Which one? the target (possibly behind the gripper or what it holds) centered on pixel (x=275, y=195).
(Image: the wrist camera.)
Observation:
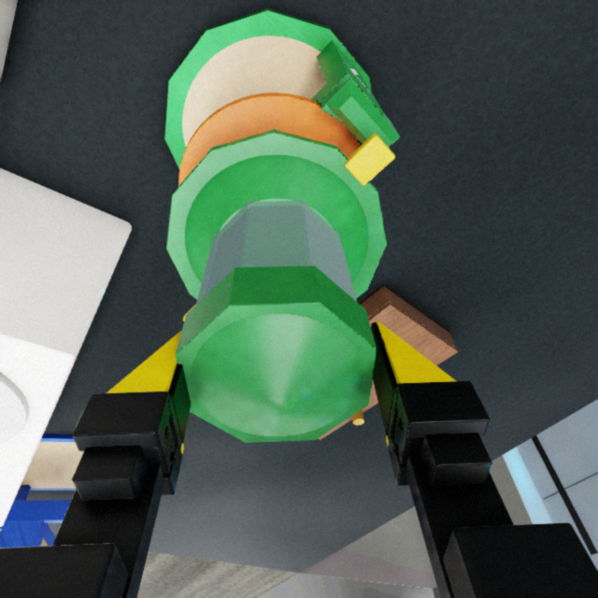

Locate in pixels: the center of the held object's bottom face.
(277, 242)
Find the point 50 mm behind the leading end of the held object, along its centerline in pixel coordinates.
(277, 298)
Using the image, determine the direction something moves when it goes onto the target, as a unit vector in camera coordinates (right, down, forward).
[-0.07, -0.67, 0.74]
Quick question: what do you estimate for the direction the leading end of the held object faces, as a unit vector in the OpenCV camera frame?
[-0.04, -0.57, 0.82]
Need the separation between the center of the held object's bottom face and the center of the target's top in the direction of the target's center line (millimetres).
45.4 mm
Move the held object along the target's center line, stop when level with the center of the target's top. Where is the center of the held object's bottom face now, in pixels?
(275, 197)
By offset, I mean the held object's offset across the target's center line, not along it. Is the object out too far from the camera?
Yes
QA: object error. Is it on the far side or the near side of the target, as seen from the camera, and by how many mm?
Far side, 1.3 mm
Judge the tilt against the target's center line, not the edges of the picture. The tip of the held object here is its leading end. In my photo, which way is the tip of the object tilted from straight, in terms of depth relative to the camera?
Away from the camera
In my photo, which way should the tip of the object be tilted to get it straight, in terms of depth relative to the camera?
Toward the camera
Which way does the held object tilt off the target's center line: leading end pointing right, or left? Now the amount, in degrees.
right, 1 deg
